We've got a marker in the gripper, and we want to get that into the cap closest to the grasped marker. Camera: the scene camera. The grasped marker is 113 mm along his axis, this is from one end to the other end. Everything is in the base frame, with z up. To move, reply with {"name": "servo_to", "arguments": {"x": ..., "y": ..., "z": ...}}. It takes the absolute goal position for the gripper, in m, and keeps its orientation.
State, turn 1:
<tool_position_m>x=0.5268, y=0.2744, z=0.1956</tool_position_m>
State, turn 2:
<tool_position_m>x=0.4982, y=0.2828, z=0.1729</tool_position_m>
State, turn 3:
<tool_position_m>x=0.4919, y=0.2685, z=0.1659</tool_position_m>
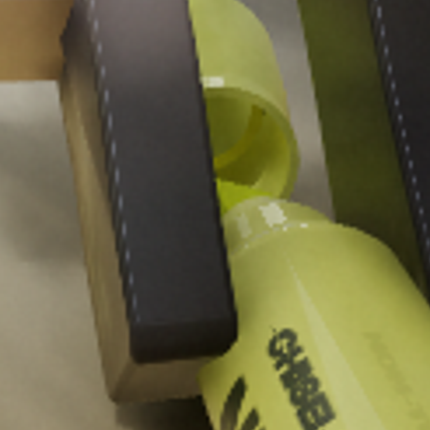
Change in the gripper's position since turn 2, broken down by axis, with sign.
x=-0.0063, y=-0.0143, z=-0.0070
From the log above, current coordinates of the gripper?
x=0.4919, y=0.2685, z=0.1659
